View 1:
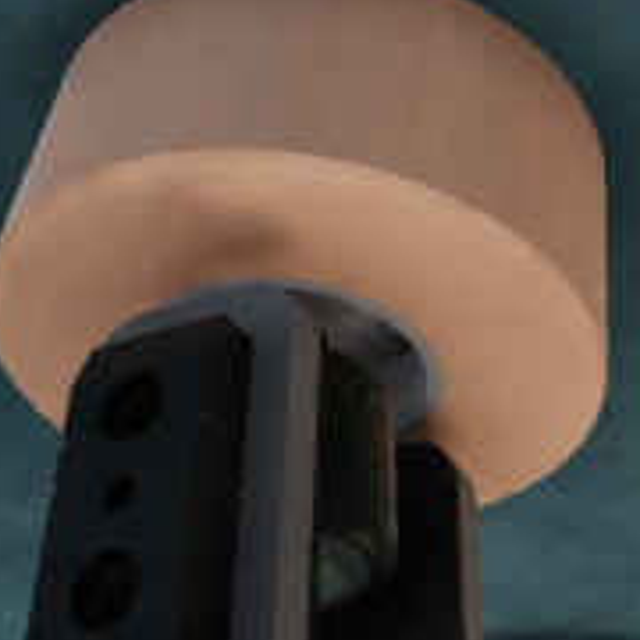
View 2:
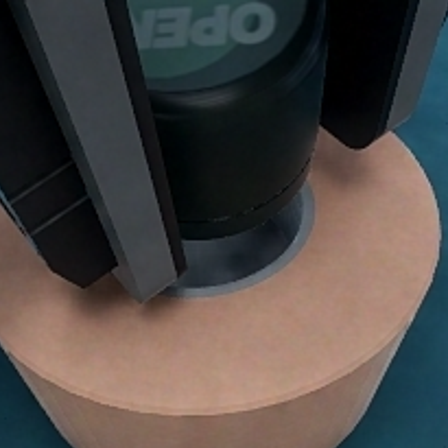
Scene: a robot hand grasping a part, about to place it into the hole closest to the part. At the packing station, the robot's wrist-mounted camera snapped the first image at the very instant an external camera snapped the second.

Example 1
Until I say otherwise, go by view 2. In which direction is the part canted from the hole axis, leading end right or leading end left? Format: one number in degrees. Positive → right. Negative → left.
+3

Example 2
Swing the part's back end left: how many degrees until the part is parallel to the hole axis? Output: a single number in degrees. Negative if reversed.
-3

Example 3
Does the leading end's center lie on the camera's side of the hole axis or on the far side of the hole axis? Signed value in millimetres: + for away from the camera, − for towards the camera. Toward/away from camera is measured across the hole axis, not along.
+3.1

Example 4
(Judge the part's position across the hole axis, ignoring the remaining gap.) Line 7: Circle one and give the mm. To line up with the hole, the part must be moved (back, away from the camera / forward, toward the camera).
Forward, toward the camera, 3.1 mm

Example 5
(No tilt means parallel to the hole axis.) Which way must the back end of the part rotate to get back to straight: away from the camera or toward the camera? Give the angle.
Away from the camera, 8°

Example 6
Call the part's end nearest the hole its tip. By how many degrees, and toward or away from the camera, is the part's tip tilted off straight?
8 degrees, away from the camera.
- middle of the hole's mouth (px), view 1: [290, 374]
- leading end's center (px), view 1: [255, 405]
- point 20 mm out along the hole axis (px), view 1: [260, 534]
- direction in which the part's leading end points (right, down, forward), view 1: [-0.01, -0.80, 0.60]
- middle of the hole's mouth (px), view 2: [196, 206]
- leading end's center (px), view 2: [206, 154]
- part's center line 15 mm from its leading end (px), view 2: [194, 44]
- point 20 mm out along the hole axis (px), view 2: [187, 58]
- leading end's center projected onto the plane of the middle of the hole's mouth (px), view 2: [208, 191]
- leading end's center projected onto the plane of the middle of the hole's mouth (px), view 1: [264, 360]

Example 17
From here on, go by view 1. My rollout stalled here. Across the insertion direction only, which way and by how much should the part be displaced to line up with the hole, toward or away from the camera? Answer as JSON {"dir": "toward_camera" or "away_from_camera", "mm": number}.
{"dir": "away_from_camera", "mm": 1.7}

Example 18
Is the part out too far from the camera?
No

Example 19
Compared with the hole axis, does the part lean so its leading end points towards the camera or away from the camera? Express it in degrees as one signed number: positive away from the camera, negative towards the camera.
-3
